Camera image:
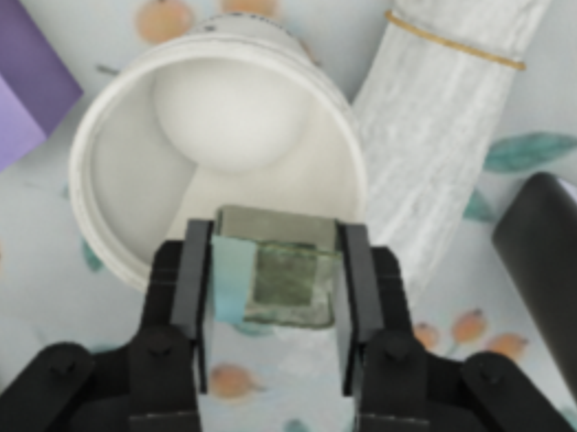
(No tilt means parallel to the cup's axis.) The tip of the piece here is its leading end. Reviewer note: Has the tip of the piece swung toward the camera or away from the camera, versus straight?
The tip has swung 10° toward the camera.

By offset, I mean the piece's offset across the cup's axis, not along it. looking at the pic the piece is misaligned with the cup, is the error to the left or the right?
to the right

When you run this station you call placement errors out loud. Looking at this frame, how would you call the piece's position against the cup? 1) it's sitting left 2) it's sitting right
2

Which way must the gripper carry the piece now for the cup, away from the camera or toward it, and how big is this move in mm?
Toward the camera, 12.1 mm.
